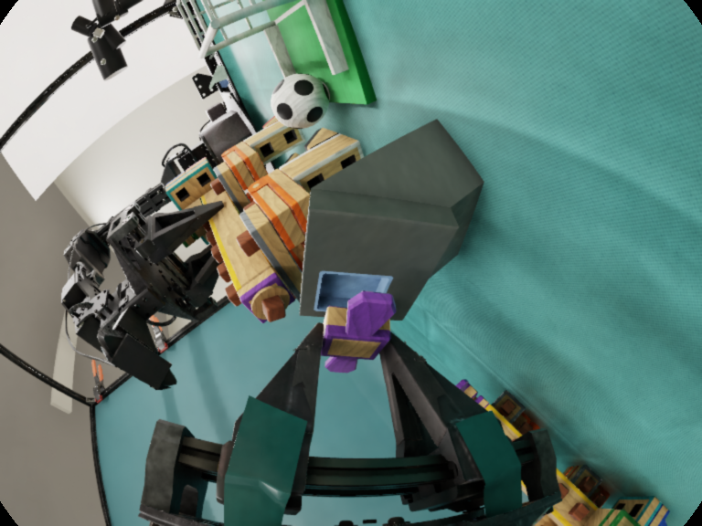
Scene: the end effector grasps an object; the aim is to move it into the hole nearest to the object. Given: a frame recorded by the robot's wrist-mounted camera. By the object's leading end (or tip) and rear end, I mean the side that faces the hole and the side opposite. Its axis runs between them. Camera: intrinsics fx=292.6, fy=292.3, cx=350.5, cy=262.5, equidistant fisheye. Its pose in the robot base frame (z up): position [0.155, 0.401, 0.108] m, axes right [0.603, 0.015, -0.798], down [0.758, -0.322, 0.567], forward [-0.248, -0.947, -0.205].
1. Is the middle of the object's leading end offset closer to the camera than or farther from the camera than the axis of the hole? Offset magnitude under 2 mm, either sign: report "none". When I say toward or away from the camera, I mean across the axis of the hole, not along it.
farther
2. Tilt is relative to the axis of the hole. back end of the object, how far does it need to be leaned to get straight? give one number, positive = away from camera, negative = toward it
-2.7°
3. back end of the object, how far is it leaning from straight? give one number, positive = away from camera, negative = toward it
+2.7°
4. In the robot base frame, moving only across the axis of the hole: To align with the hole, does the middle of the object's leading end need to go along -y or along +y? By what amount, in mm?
+y, 5.9 mm
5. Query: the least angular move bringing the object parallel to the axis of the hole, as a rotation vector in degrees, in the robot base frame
[-3, 3, 2]
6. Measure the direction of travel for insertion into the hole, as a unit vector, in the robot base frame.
[-0.76, -0.37, -0.53]
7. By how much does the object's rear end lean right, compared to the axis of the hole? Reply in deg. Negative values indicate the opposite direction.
-3.7
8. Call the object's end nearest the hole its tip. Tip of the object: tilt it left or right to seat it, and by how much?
Left by 3.7°
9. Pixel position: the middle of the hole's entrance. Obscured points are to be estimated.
(350, 295)
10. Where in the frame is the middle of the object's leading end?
(353, 321)
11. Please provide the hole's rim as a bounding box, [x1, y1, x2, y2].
[316, 273, 389, 312]
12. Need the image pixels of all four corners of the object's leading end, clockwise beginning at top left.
(327, 304), (390, 310), (374, 335), (320, 330)
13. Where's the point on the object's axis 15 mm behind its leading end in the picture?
(352, 347)
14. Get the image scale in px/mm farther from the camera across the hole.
1.0
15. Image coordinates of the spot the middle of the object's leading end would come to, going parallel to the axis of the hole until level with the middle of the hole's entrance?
(351, 301)
